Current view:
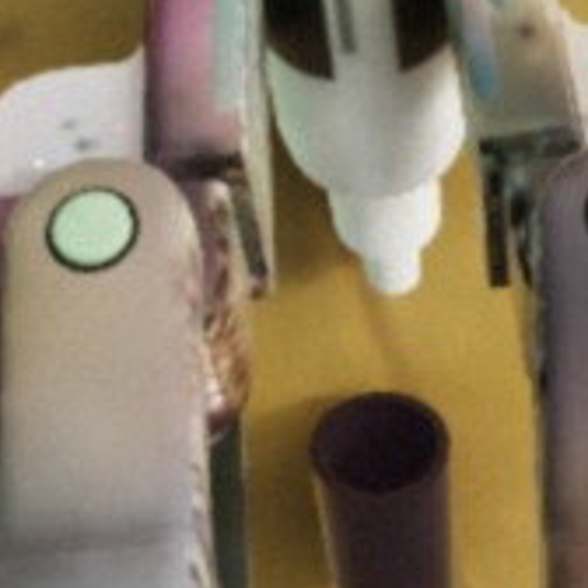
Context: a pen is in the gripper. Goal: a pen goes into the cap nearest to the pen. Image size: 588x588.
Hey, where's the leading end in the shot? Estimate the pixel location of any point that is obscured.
[394, 273]
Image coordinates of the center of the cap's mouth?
[379, 445]
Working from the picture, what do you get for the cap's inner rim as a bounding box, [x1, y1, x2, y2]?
[322, 401, 436, 491]
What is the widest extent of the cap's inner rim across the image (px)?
115 px
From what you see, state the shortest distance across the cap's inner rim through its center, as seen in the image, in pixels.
90 px
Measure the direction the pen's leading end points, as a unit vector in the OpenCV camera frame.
[0.12, 0.76, 0.64]
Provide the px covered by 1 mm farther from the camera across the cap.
7.7
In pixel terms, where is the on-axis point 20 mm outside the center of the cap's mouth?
[363, 302]
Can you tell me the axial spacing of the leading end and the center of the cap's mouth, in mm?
21.3 mm
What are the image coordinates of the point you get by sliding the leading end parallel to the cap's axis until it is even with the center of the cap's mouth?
[409, 425]
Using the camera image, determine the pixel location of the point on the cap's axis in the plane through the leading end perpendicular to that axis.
[362, 292]
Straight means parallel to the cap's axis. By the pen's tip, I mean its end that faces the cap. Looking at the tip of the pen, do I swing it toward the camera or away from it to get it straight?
Toward
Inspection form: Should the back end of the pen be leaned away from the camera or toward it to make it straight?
The back end should be leaned 8° away from the camera.
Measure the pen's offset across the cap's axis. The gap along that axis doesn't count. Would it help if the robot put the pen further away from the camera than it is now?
No
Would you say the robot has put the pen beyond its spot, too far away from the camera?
Yes
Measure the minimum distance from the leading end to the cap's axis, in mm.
3.9 mm
